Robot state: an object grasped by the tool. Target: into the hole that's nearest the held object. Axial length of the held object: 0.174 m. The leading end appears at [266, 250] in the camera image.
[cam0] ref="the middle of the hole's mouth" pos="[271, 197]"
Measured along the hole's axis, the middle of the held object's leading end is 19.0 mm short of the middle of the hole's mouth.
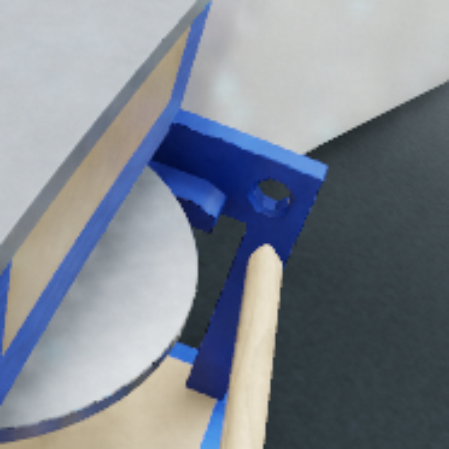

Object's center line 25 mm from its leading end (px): [258, 315]
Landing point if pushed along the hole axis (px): [281, 208]
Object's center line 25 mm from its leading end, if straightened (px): [242, 314]
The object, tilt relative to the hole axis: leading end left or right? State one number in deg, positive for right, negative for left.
-8
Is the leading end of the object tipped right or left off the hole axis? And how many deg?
8° left
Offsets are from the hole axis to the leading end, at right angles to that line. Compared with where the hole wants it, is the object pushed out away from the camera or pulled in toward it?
Pushed out
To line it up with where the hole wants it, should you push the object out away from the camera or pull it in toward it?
Pull in
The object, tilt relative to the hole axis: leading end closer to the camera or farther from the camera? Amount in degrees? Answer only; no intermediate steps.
3° farther
